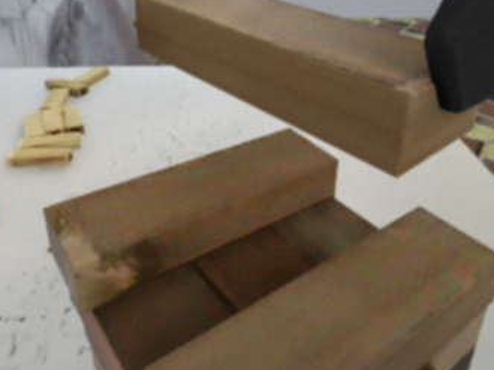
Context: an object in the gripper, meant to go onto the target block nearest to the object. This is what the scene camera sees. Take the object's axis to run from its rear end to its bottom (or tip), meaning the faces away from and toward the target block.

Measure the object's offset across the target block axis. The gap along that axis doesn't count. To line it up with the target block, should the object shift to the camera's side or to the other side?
the camera's side

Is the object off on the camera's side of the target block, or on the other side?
the other side

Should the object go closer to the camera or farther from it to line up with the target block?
Closer

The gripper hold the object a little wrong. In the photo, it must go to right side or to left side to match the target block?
Left side

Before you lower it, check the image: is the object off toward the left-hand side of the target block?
No

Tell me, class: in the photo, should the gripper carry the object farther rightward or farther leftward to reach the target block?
It should carry it farther leftward.

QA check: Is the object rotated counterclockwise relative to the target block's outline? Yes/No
Yes
